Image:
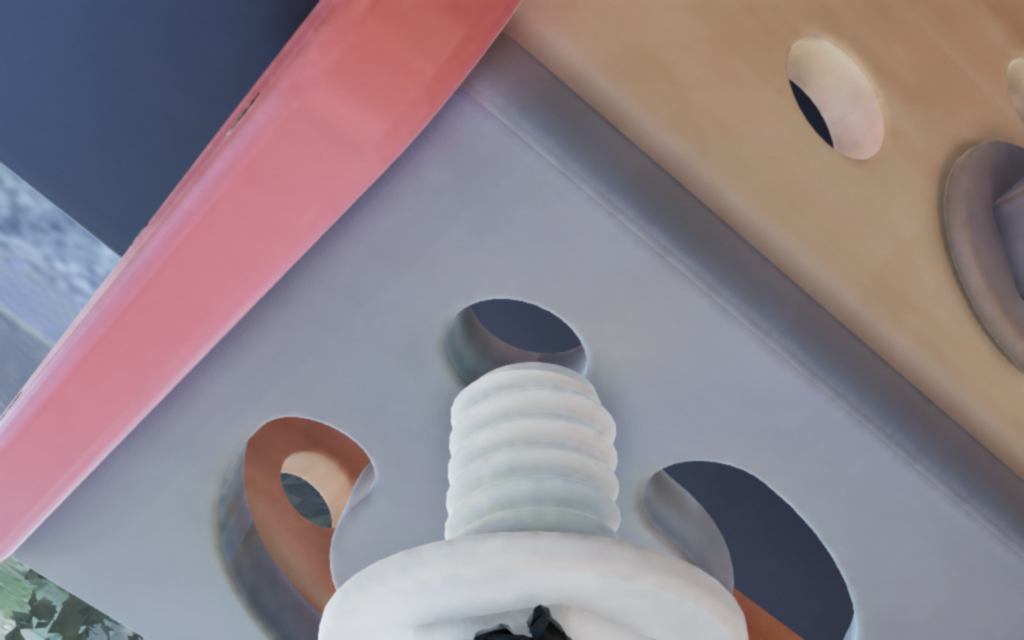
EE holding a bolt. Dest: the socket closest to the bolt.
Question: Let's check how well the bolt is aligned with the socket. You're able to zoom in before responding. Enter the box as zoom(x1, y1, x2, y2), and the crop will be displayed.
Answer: zoom(380, 30, 990, 640)
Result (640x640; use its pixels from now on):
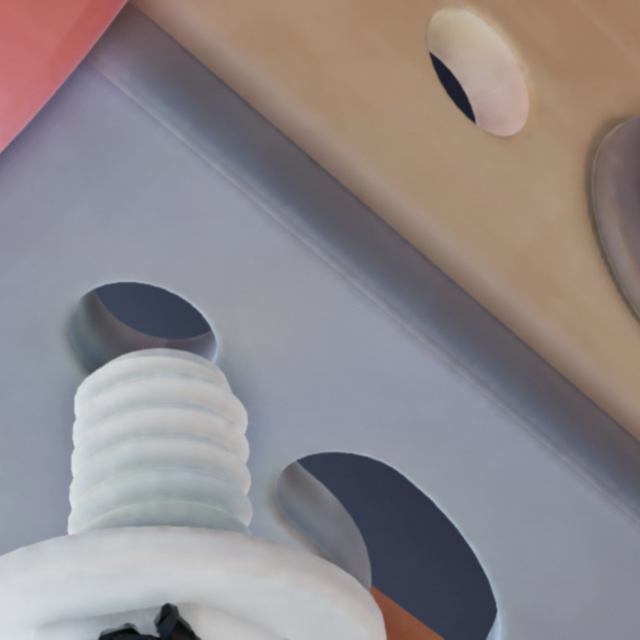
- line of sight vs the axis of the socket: 46.2 deg
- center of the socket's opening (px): (141, 342)
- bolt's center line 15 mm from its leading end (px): (154, 538)
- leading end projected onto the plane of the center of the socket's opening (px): (190, 282)
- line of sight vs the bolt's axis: 54.3 deg
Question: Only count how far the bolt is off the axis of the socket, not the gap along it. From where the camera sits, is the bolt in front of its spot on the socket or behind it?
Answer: in front
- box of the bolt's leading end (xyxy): [78, 341, 232, 430]
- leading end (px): (155, 388)
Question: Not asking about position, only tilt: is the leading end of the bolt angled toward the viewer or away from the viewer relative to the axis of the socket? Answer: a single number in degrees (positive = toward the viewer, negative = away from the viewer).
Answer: +4.7
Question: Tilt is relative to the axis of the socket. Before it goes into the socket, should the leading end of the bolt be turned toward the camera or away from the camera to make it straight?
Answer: away
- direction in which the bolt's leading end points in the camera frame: [0.01, -0.77, 0.64]
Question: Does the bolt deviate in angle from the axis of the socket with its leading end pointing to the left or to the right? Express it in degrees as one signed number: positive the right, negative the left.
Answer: -14.8
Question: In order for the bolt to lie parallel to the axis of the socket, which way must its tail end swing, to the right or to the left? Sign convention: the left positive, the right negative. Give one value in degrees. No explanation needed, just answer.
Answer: +14.8
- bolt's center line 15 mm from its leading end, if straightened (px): (111, 520)
